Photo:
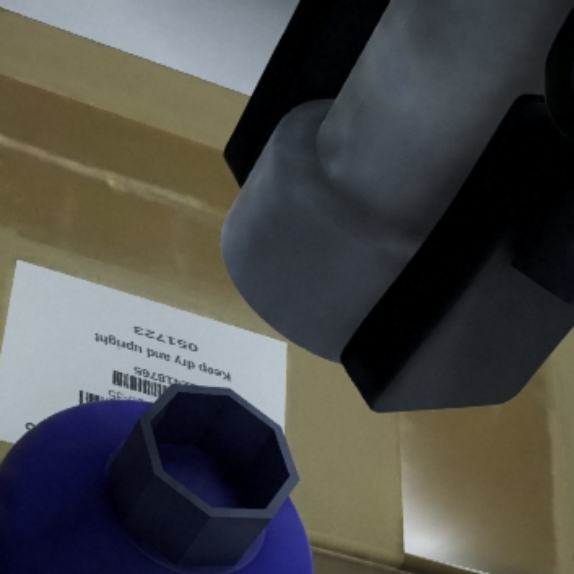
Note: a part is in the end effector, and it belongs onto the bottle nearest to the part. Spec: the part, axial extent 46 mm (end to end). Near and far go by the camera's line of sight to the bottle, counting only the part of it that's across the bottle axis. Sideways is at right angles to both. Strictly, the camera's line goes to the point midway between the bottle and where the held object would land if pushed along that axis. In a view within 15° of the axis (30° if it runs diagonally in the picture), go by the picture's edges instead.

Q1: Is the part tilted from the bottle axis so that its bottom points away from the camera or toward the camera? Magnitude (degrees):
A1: away, 1.5°

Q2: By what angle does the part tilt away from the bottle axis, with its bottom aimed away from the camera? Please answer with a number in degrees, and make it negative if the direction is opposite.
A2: 1.5

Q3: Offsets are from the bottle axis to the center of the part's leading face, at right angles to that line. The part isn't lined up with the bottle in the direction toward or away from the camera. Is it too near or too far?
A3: Too near

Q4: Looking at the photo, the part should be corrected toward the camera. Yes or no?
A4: No

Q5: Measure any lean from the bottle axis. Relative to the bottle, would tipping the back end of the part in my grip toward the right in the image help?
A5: Yes

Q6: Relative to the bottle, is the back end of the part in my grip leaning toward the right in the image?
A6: No
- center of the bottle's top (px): (220, 448)
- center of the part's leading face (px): (336, 277)
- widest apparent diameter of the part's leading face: 253 px
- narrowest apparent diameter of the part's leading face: 152 px
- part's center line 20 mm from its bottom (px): (418, 143)
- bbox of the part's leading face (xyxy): [219, 190, 450, 374]
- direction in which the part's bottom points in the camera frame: [-0.34, 0.63, 0.69]
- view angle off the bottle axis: 46.1°
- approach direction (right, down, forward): [-0.39, 0.62, 0.68]
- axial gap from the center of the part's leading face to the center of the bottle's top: 35.3 mm
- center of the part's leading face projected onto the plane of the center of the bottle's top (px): (212, 459)
